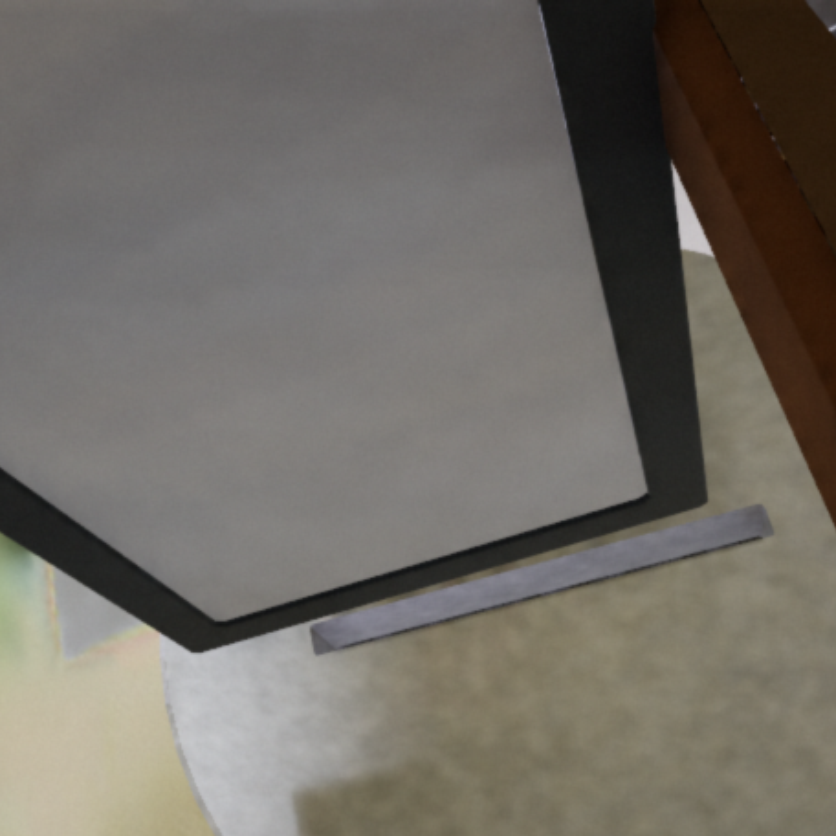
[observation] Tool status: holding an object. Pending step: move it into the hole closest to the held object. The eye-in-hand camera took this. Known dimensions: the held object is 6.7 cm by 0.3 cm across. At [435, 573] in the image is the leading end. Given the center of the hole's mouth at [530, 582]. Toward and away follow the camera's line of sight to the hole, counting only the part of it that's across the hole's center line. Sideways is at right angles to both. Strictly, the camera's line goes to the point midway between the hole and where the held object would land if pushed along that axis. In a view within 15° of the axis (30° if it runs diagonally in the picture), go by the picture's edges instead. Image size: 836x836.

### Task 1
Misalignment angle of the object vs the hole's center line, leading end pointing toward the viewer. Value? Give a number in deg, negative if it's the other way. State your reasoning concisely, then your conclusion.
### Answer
Leading end at [435, 573]
50 mm back along its center line: [308, 404]
If it were straight, that would be at [312, 401]
The difference has a component of 0.2 px toward the viewer
At about 9.42 px/mm, that's 0.2 / 9.42 = 0.0 mm
Its rear end leans asin(0.0 / 50) = 0° that way
Answer: 0
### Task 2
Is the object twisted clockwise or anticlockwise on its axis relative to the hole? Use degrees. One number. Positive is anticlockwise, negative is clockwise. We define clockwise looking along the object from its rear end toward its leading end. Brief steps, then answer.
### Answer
Across its leading end, its midline runs from [192, 645] to [705, 494]
Matched to the hole, that would run from [192, 641] to [707, 498]
So it's rolled about 1° anticlockwise
Answer: +1
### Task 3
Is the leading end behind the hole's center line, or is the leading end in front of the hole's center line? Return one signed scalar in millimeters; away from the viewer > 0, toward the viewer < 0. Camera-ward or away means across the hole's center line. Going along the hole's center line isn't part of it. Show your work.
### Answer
Leading end at [435, 573], hole at [530, 582]
Gap along the axis ≈ 31.8 mm
Pushed straight in, it lands at [483, 640]
Its miss has a component of 27.3 px toward the viewer
Scale that way ≈ 6.56 px/mm
Offset = 27.3 / 6.56 = 4.2 mm
Answer: -4.2
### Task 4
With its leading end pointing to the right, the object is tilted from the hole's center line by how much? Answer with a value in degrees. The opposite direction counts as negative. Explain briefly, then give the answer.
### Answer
Leading end at [435, 573]
50 mm back along its center line: [308, 404]
If it were straight, that would be at [312, 401]
The difference has a component of 4.8 px to the left
At about 11.08 px/mm, that's 4.8 / 11.08 = 0.4 mm
Its rear end leans asin(0.4 / 50) = 0° that way
Answer: 0
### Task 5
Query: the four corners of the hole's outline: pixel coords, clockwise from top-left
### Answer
[309, 625], [762, 502], [775, 535], [314, 656]
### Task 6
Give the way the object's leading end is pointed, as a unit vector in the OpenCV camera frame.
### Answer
[0.35, 0.40, 0.85]
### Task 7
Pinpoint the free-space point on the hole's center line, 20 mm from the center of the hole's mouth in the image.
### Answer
[507, 537]
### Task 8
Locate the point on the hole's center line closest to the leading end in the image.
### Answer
[490, 505]
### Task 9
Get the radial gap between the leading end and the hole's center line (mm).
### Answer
11.1
